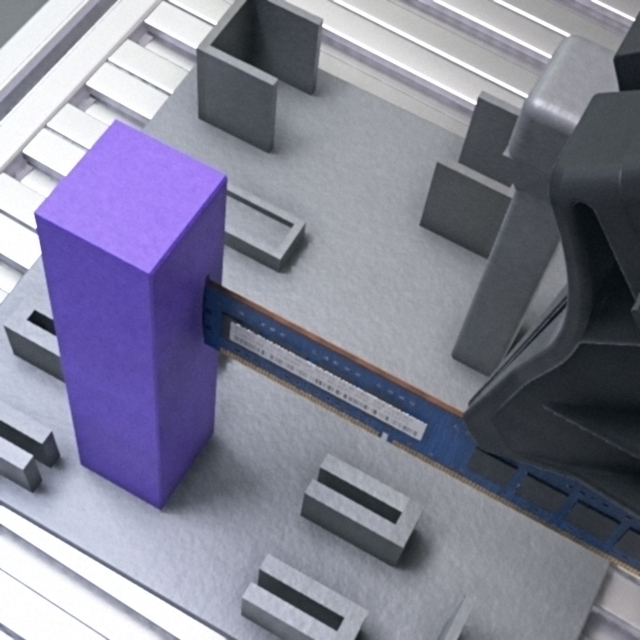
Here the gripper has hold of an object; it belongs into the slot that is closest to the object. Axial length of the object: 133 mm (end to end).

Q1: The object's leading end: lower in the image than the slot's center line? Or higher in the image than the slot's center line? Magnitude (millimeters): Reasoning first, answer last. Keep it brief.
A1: Leading end at [206, 312], slot at [206, 307]
Gap along the axis ≈ 1.4 mm
Pushed straight in, it lands at [201, 310]
Its miss has a component of 4.1 px down in the image
Scale that way ≈ 3.86 px/mm
Offset = 4.1 / 3.86 = 1.1 mm
Final answer: Lower, 1.1 mm
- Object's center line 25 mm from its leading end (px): [290, 357]
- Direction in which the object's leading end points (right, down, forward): [-0.87, -0.46, 0.16]
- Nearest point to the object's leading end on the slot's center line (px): [210, 310]
